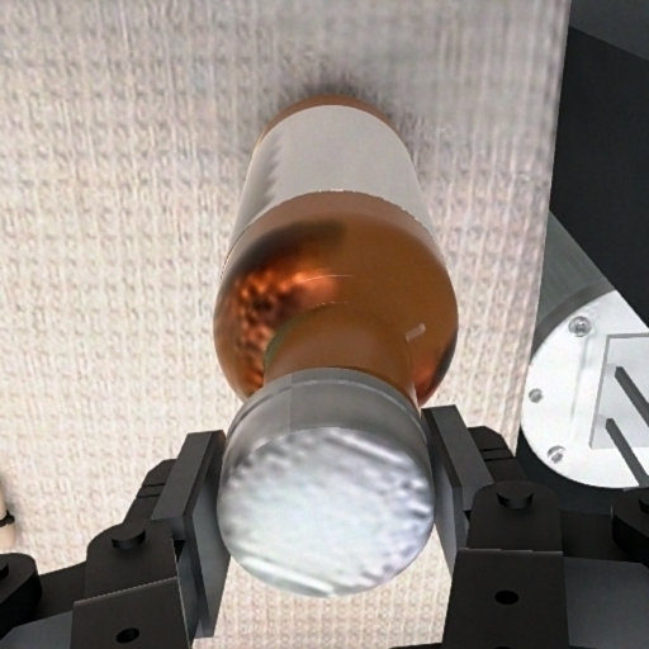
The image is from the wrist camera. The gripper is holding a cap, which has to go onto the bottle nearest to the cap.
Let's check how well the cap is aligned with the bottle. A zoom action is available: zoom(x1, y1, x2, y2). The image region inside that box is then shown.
zoom(200, 270, 510, 580)
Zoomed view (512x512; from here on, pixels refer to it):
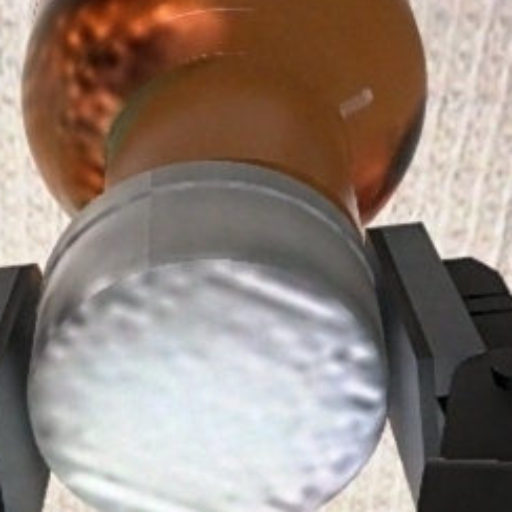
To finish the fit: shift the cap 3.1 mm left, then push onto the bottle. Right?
No. That move goes the wrong way. Swing the cap's back end 3 degrees away from the camera, pivoting on its leading end. Move the cap 3.1 mm right. Then slide it straight on.
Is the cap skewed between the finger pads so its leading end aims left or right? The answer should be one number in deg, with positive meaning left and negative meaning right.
0
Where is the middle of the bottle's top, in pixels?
(231, 273)
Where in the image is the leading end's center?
(208, 306)
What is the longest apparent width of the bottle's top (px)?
273 px
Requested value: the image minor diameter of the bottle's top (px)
219 px
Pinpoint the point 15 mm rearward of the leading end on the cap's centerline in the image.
(213, 385)
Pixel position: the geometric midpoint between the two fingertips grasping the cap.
(211, 337)
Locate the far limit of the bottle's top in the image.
(238, 378)
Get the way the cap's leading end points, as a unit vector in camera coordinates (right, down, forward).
[-0.03, -0.43, 0.90]
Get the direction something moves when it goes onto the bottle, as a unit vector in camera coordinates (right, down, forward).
[-0.03, -0.48, 0.88]
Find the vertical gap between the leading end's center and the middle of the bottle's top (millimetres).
6.1 mm
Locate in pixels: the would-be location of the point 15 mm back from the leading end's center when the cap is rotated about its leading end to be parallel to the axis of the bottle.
(213, 390)
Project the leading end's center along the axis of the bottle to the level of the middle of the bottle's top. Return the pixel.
(206, 275)
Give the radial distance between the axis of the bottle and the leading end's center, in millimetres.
3.1 mm
